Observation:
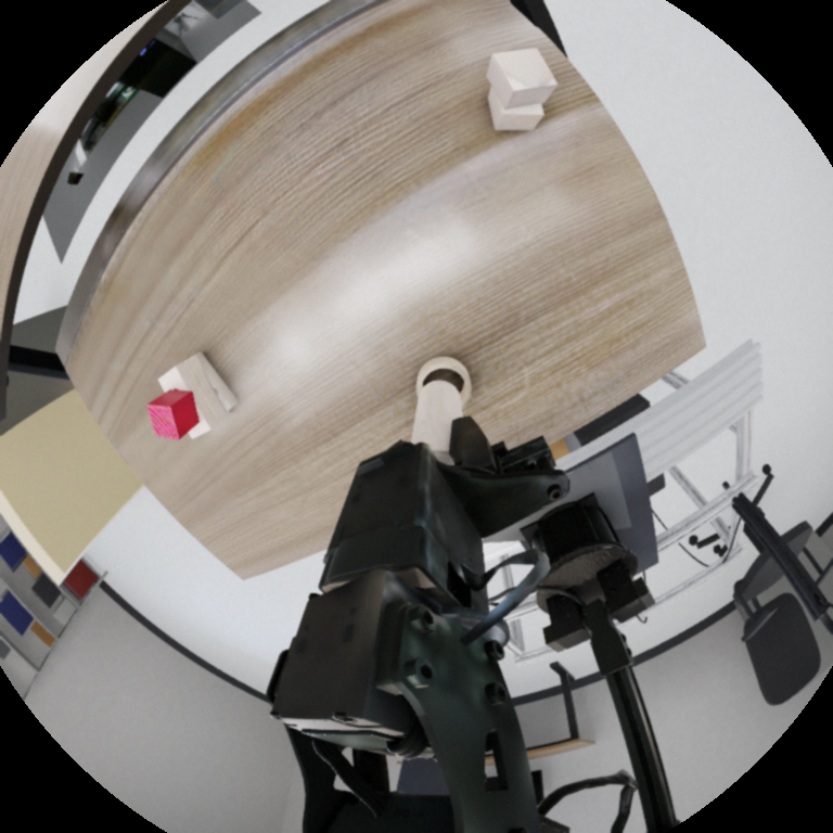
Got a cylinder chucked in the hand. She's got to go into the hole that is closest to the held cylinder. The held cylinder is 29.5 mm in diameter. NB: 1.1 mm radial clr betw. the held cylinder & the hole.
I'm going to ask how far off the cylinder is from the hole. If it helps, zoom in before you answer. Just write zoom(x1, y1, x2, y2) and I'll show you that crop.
zoom(340, 340, 510, 510)
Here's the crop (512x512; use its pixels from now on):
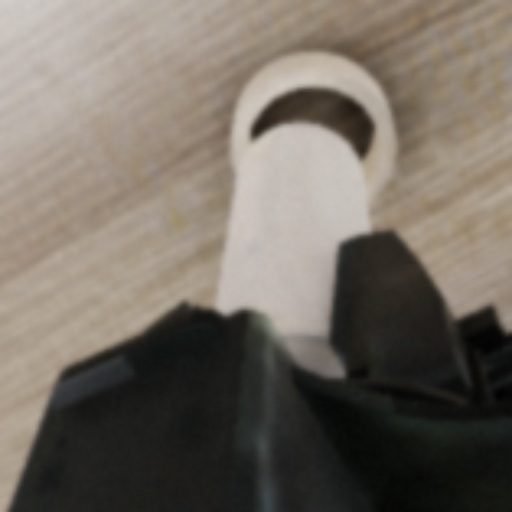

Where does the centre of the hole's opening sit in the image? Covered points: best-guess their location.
(313, 149)

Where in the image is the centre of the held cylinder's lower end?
(300, 182)

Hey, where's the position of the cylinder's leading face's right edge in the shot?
(363, 179)

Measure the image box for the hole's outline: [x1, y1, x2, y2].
[247, 87, 379, 209]

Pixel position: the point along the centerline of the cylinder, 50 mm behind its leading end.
(299, 284)

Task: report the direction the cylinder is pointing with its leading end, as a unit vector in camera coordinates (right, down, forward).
[0.07, -0.43, 0.90]

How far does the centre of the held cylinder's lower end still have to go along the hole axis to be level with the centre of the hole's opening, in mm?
15 mm

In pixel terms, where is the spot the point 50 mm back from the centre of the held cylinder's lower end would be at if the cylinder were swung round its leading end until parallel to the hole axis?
(302, 287)

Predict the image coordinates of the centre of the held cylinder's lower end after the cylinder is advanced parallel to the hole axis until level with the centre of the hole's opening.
(299, 158)

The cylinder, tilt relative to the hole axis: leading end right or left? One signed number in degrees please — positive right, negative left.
1
